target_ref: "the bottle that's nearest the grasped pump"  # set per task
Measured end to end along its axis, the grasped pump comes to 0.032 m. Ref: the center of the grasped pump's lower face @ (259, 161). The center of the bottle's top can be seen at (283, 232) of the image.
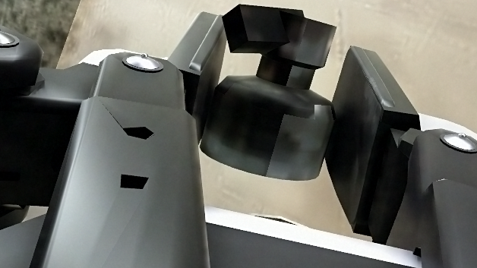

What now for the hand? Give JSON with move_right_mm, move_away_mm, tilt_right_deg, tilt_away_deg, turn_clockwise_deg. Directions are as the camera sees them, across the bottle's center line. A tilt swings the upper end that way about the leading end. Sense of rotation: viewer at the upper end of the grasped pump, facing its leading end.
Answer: {"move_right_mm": 8.8, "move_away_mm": 0.0, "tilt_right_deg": 0, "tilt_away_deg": -1, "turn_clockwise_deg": 0}
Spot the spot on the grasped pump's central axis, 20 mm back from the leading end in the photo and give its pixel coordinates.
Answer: (287, 67)
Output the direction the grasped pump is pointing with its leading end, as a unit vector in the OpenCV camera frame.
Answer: [-0.28, 0.94, 0.18]
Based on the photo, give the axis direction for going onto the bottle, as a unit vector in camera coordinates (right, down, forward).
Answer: [-0.27, 0.94, 0.20]
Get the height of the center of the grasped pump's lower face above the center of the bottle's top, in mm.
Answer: 13.0
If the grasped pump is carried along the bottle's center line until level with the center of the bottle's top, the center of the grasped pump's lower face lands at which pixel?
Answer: (242, 220)
